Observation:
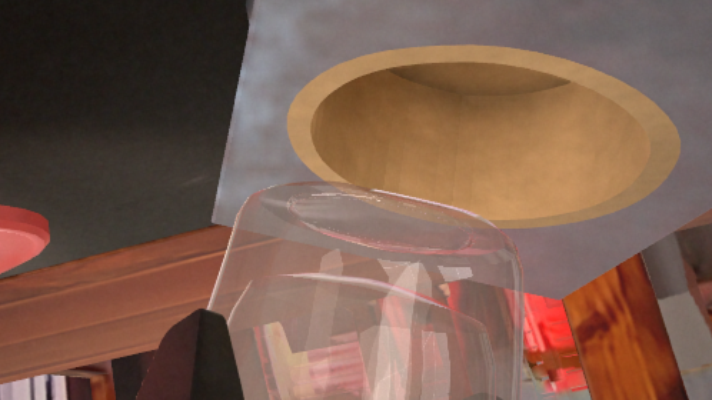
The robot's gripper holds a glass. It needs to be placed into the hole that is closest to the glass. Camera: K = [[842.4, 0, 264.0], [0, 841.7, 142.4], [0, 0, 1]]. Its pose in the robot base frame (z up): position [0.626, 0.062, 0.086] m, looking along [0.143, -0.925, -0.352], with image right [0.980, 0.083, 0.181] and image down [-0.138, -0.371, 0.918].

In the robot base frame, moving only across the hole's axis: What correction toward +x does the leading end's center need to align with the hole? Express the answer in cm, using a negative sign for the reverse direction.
1.2

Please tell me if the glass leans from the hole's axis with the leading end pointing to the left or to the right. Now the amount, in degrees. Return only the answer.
right, 2.8 degrees

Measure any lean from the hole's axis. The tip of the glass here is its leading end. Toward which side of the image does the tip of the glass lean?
Right

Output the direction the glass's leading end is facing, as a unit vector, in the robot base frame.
[0.38, 0.07, -0.92]

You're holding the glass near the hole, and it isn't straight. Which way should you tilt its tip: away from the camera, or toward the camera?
away

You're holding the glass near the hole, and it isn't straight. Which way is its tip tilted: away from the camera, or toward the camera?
toward

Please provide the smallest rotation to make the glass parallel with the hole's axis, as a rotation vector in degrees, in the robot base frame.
[-8, 1, -3]

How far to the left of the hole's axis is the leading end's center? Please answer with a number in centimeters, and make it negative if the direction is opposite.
1.3

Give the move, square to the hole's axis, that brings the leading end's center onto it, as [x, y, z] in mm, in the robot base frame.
[12.4, 2.4, 4.7]
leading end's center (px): (380, 219)
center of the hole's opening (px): (470, 153)
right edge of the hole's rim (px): (644, 171)
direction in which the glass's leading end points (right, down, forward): [0.21, -0.92, 0.32]
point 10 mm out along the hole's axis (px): (465, 206)
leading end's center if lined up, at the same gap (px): (463, 231)
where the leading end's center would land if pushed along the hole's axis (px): (391, 143)
